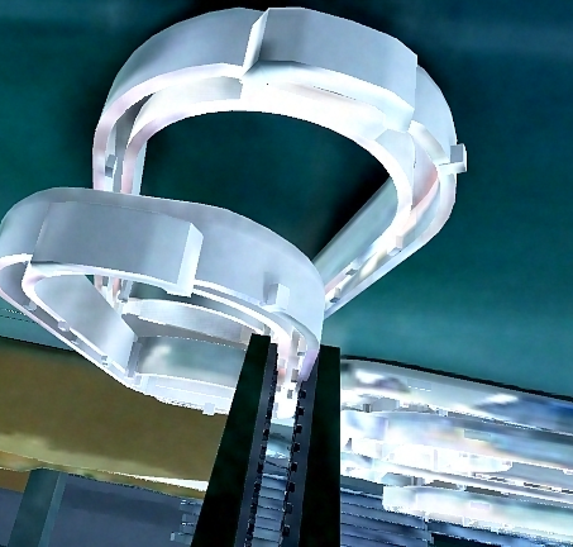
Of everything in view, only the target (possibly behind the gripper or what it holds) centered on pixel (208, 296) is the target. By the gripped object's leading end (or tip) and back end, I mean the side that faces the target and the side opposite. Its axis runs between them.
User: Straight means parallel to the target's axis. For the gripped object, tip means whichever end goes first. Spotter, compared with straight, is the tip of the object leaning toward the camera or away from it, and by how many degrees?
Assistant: Toward the camera, 3.6°
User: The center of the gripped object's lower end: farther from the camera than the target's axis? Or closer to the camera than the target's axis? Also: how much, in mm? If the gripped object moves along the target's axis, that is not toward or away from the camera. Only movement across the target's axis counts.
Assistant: 11.2 mm farther
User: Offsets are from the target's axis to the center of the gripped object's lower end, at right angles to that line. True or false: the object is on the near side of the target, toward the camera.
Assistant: False
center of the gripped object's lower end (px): (198, 327)
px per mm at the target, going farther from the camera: 1.3
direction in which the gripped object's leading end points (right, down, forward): [0.19, -0.92, 0.34]
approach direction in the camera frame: [0.19, -0.90, 0.40]
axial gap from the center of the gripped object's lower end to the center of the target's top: 5.4 mm
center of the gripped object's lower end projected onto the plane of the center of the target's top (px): (202, 309)
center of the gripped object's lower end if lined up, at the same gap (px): (204, 315)
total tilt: 3.6°
